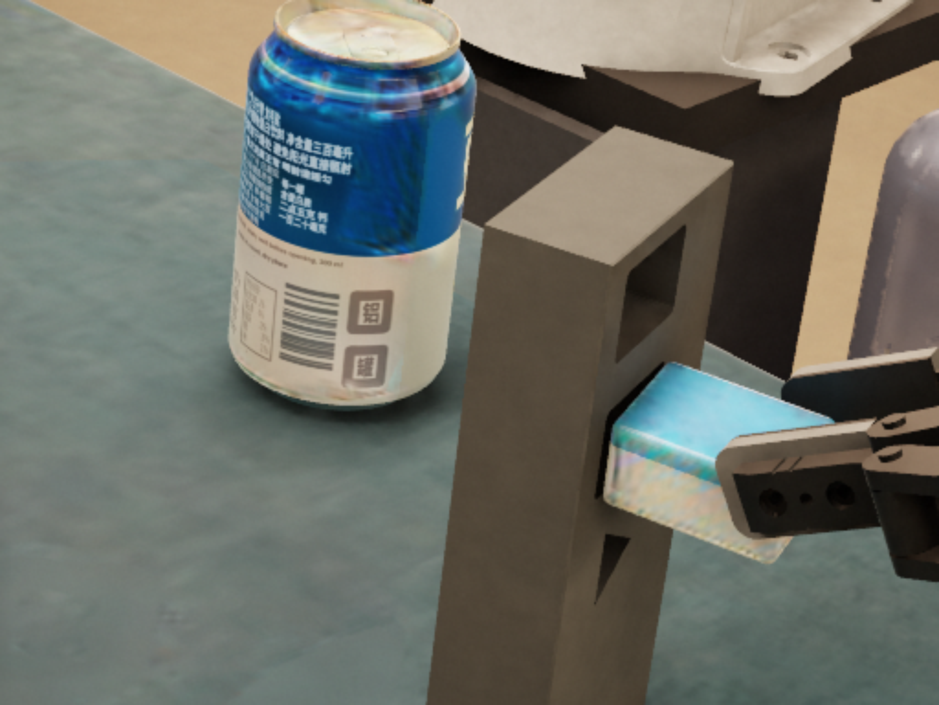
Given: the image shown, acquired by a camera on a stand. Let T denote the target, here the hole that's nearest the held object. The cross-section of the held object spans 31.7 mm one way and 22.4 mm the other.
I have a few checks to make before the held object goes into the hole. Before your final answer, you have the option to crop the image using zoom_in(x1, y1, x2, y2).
zoom_in(520, 290, 760, 530)
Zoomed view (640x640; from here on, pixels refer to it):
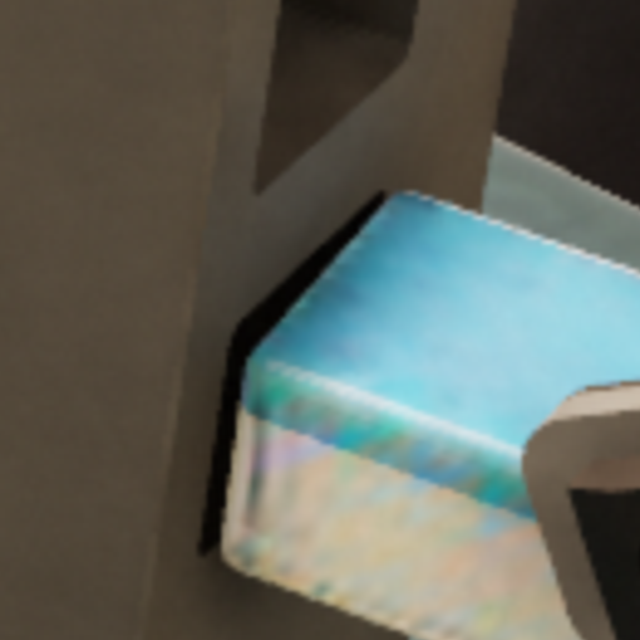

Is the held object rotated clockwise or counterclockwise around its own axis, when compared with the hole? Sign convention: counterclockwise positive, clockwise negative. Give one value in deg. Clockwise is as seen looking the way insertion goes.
6

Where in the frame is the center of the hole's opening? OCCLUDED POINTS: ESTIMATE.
(293, 371)

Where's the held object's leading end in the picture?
(304, 371)

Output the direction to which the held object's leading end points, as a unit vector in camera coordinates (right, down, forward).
[-0.88, -0.32, 0.35]

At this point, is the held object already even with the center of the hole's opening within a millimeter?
Yes

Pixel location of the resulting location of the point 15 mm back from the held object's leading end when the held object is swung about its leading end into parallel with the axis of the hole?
(465, 426)

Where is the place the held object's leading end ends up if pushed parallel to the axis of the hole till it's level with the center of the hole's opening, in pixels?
(294, 367)

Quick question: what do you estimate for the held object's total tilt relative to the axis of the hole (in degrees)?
2°
